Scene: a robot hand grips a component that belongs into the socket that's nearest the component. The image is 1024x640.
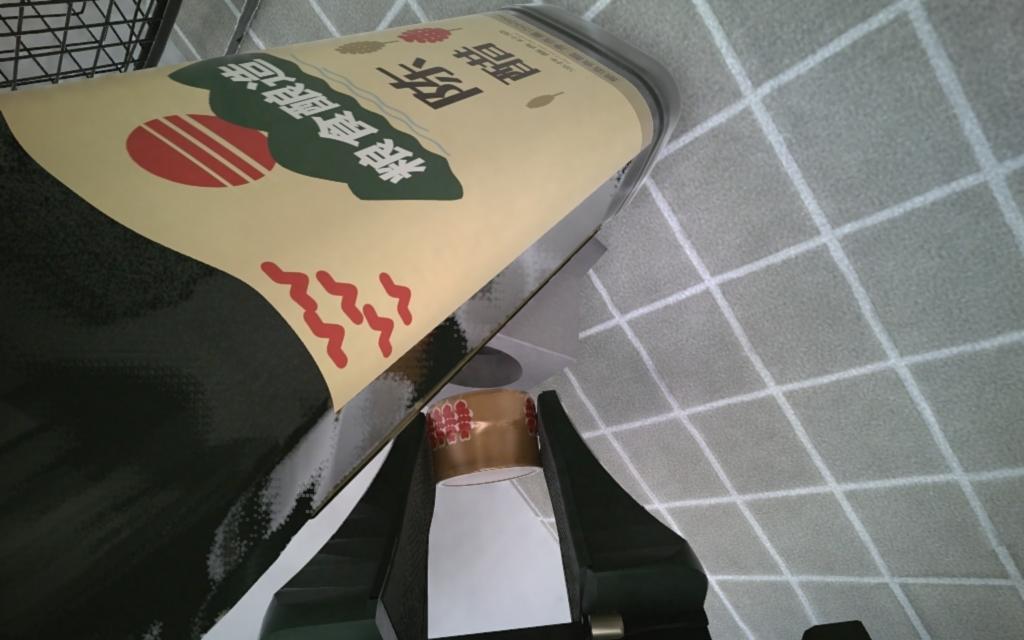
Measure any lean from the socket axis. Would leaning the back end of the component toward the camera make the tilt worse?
No
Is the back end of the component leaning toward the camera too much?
No
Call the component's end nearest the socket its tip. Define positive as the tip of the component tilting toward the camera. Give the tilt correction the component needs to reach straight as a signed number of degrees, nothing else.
-5
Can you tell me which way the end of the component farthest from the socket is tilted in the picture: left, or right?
Right
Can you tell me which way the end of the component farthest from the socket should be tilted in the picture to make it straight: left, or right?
Left
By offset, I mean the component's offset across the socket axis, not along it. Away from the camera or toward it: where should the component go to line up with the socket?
Away from it
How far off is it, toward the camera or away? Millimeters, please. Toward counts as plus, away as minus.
+5.3 mm
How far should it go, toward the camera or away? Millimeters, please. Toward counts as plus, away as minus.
-5.3 mm
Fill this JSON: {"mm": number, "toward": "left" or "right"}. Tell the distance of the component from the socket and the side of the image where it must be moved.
{"mm": 4.8, "toward": "left"}
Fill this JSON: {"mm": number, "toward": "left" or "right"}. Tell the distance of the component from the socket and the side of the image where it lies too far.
{"mm": 4.8, "toward": "right"}
